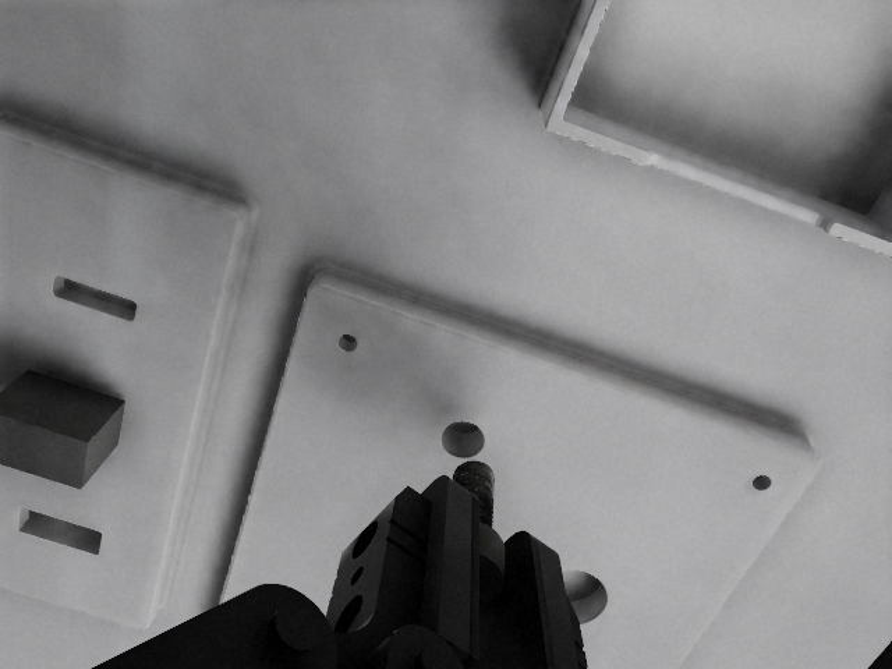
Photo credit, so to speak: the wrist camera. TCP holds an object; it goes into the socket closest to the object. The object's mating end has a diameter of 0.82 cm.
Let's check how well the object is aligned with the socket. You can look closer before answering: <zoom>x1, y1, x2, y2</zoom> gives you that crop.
<zoom>400, 380, 540, 520</zoom>
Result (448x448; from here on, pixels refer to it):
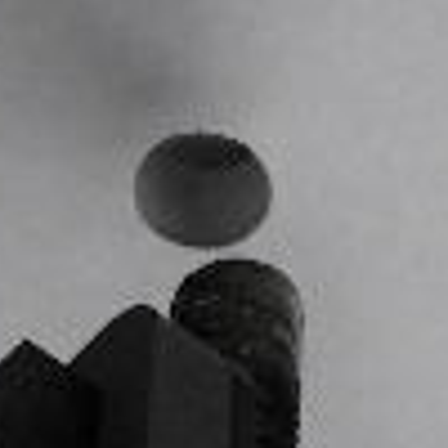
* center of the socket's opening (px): [201, 192]
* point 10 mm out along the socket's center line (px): [192, 284]
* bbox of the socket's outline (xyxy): [133, 134, 269, 249]

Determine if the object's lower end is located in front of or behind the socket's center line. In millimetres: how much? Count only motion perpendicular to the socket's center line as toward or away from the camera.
behind, 1.5 mm

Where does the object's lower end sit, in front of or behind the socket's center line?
behind
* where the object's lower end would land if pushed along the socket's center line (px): [243, 215]
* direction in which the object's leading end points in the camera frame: [0.08, -0.44, 0.90]
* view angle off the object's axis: 37 deg
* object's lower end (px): [237, 309]
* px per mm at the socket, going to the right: 15.3
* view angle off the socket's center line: 34 deg

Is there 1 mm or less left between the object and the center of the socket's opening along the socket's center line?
no
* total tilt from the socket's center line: 0 deg
